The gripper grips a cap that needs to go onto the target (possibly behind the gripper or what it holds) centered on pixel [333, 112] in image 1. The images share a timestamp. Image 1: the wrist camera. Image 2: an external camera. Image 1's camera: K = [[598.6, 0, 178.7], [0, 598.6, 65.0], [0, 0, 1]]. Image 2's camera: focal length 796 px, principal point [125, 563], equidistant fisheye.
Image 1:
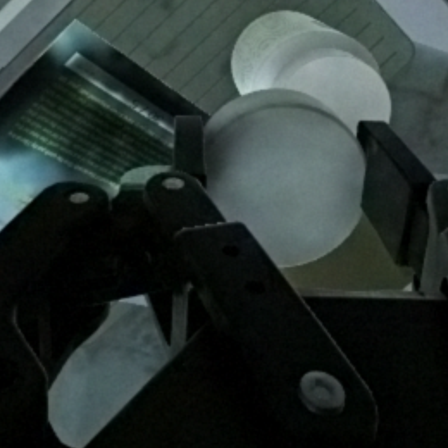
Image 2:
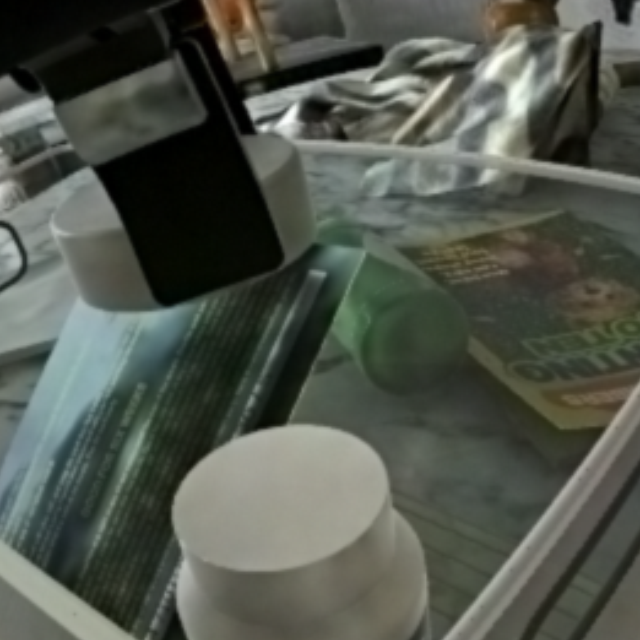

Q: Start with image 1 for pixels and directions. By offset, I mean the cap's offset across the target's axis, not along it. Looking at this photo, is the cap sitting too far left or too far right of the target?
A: It's sitting too far left.
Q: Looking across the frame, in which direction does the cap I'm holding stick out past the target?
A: To the left.
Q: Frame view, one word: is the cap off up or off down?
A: down
